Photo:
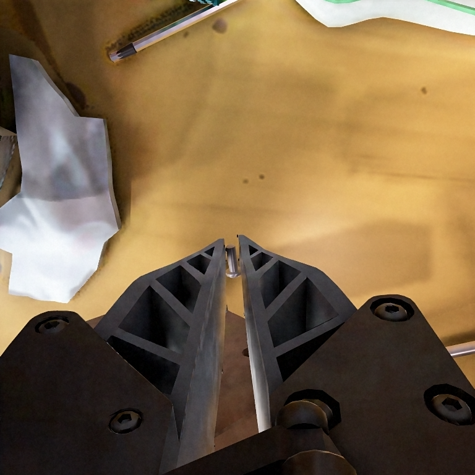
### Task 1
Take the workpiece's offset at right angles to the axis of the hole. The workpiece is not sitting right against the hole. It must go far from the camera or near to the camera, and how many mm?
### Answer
Far from the camera, by 4.1 mm.
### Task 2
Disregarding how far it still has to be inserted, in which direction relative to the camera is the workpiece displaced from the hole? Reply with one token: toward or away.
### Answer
toward
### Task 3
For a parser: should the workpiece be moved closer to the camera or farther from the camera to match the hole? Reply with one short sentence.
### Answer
It should be moved farther from the camera.
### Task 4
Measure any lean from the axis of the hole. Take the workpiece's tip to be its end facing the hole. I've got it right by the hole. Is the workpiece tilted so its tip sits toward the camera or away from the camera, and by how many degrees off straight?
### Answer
Tip away from the camera, 6.1°
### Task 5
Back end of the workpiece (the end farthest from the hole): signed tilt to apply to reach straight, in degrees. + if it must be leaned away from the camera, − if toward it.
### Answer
6.1°
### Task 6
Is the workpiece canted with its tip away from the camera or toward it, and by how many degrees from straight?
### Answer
Tip away from the camera, 6.1°
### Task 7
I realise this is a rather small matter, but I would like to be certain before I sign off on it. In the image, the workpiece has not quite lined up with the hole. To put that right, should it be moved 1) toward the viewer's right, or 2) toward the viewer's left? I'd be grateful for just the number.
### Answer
1
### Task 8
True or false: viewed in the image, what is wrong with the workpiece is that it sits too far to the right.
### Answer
False
